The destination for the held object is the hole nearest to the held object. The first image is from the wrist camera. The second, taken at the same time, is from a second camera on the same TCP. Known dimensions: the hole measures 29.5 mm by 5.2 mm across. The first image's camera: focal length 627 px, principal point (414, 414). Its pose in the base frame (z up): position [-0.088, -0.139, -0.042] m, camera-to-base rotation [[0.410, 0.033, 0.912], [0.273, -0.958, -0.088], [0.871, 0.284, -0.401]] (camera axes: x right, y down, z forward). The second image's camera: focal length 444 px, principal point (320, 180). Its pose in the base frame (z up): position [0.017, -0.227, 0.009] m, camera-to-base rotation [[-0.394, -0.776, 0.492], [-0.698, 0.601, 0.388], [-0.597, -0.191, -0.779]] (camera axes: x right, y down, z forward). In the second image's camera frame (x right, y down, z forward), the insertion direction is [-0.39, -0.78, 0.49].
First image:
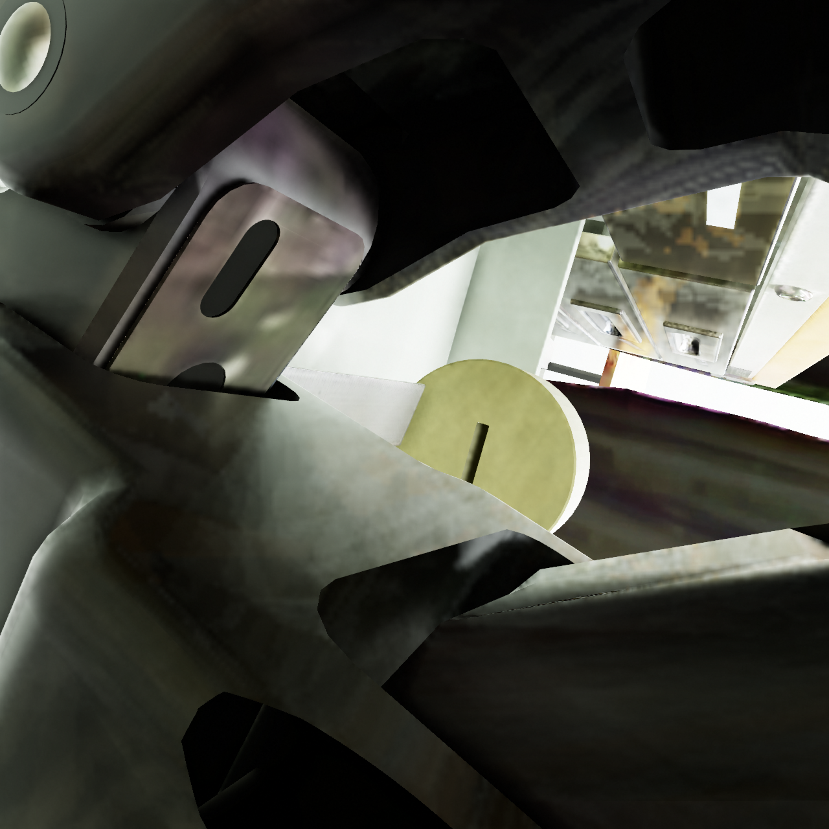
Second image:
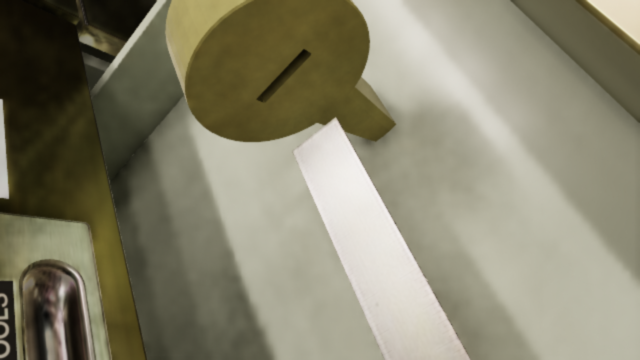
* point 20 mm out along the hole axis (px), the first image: (454, 461)
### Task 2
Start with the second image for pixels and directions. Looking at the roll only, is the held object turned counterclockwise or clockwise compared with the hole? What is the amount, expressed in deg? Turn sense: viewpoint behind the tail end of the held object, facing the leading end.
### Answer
clockwise, 8°
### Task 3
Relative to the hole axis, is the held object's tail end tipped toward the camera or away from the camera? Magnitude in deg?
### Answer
toward, 5°
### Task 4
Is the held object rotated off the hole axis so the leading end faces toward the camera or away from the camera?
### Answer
away
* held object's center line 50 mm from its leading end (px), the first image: (356, 415)
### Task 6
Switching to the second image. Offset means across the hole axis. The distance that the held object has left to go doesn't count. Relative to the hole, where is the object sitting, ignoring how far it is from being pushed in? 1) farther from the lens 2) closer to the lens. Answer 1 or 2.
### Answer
1
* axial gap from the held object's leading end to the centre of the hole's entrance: 13.9 mm
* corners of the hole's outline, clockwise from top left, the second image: (303, 48), (312, 54), (264, 103), (255, 99)
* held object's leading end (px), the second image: (314, 134)
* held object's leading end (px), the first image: (411, 414)
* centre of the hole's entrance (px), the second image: (283, 77)
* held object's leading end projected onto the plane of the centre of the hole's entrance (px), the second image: (302, 112)
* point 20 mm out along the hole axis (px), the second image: (301, 111)
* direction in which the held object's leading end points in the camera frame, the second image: [-0.35, -0.75, 0.56]
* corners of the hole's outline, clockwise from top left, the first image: (477, 421), (489, 425), (468, 498), (456, 493)
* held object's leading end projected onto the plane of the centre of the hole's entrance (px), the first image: (426, 416)
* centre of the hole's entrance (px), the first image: (472, 460)
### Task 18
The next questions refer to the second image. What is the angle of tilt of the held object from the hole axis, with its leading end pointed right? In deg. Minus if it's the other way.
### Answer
1
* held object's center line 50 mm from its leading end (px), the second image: (359, 225)
